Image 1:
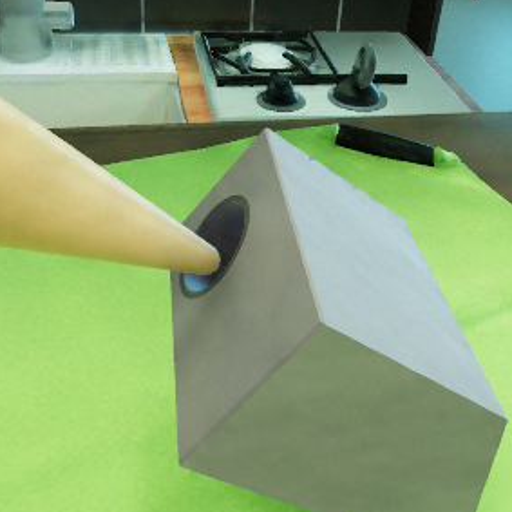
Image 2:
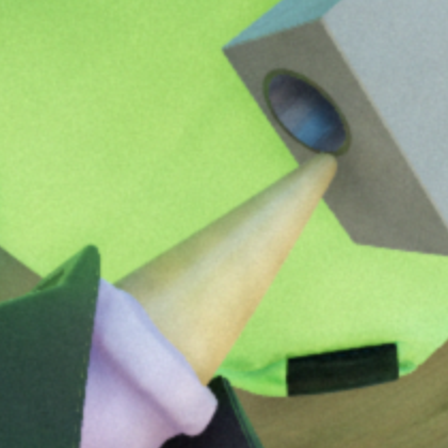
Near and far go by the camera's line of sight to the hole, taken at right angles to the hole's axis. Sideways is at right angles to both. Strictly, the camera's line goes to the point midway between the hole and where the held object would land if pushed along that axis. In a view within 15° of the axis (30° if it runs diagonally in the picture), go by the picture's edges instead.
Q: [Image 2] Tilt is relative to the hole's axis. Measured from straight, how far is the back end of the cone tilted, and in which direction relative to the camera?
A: 6°, away from the camera
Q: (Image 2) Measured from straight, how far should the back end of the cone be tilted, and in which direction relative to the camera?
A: 6°, toward the camera
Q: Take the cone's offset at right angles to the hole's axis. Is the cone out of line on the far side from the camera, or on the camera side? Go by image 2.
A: On the far side from the camera, 2 mm.
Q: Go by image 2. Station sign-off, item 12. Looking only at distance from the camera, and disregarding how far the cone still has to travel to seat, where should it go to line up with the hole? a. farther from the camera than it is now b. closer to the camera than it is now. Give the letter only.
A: b
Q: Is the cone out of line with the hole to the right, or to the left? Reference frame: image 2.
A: right
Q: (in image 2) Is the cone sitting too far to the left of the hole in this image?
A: No
